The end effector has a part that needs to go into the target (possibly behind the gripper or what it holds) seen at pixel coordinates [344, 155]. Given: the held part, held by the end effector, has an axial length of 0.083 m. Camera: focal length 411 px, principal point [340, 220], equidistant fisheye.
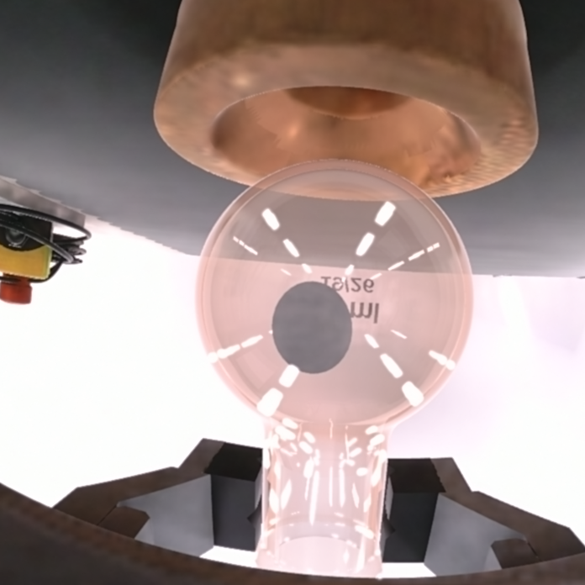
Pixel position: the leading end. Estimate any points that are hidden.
[341, 165]

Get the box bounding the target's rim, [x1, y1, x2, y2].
[208, 89, 480, 191]

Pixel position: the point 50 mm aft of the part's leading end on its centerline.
[326, 427]

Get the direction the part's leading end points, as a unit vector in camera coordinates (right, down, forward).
[0.05, -0.99, 0.16]

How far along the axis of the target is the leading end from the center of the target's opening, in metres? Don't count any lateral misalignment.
0.0045 m

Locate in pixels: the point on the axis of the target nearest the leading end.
[342, 175]

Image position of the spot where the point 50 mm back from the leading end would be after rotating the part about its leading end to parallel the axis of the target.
[324, 430]

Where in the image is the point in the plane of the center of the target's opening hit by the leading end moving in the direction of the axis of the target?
[342, 144]

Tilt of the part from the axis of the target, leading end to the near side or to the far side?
Near side

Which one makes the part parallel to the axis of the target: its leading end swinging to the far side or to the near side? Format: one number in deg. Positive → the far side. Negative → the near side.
+1.8

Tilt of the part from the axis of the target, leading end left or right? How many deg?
Left, 0.5°

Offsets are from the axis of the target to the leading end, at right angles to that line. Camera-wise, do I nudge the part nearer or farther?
farther

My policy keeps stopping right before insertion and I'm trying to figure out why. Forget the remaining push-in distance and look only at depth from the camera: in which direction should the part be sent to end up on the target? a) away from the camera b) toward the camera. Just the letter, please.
a

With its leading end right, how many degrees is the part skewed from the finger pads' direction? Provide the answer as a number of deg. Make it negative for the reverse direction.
-1.1
